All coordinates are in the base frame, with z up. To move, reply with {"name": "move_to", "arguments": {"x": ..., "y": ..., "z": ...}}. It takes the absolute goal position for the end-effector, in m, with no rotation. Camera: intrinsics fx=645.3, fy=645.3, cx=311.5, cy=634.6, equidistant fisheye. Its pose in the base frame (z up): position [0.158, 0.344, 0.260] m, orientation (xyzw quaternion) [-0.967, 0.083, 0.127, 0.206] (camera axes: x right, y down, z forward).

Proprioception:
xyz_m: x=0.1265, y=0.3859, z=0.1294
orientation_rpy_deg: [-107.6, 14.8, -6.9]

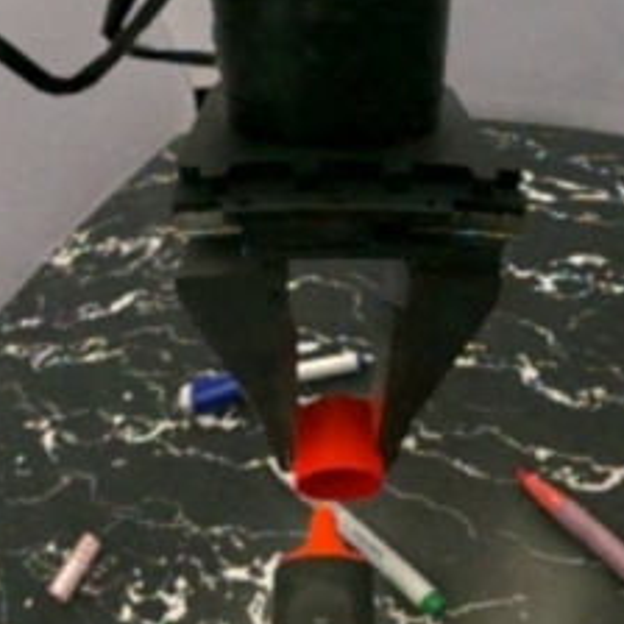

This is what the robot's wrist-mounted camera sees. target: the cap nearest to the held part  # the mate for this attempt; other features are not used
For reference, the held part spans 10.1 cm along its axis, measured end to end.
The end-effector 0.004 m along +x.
{"name": "move_to", "arguments": {"x": 0.1305, "y": 0.3859, "z": 0.1294}}
